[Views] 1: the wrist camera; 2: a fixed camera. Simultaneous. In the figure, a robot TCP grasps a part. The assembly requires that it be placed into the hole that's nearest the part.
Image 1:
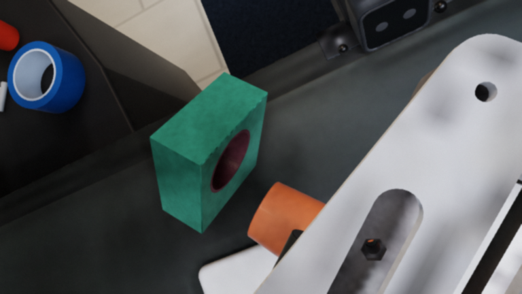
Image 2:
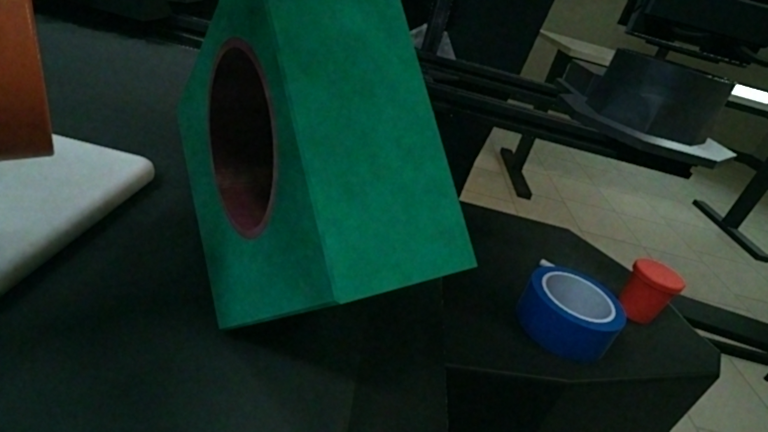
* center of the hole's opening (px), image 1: (231, 161)
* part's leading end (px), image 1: (263, 208)
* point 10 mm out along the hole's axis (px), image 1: (245, 168)
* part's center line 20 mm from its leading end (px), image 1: (294, 226)
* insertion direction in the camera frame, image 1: [-0.86, -0.44, 0.25]
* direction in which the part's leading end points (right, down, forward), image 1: [-0.86, -0.45, 0.24]
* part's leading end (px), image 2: (41, 62)
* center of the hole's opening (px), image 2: (237, 142)
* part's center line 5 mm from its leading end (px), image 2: (5, 60)
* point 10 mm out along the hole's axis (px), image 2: (188, 142)
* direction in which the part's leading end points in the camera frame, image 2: [0.81, -0.12, 0.58]
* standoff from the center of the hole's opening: 32.5 mm
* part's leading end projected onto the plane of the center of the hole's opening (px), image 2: (220, 74)
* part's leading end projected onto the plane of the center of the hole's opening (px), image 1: (215, 181)

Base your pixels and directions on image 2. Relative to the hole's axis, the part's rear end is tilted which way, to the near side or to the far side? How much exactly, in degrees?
far side, 0.9°

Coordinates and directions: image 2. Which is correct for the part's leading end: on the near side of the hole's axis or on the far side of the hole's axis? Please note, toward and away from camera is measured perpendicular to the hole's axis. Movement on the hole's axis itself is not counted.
far side

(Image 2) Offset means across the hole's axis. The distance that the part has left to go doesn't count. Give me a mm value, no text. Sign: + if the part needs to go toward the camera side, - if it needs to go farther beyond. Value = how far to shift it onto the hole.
8.7

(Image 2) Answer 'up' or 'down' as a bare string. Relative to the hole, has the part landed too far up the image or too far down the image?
up

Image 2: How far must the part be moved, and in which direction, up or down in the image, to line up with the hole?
14.5 mm down
